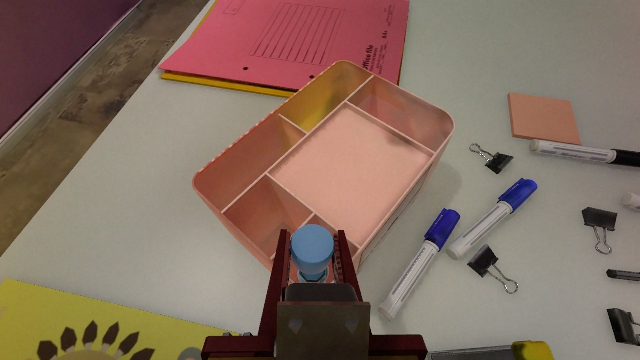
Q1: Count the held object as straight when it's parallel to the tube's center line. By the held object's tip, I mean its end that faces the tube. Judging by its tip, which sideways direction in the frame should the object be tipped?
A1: Right

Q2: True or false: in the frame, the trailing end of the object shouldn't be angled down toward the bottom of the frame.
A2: False

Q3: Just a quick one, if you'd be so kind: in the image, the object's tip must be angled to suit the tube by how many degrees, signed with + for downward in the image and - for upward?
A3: -9°

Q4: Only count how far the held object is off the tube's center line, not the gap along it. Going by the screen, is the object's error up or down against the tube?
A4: The error is up on the screen.

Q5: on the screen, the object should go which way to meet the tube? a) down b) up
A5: a

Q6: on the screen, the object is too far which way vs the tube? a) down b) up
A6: b
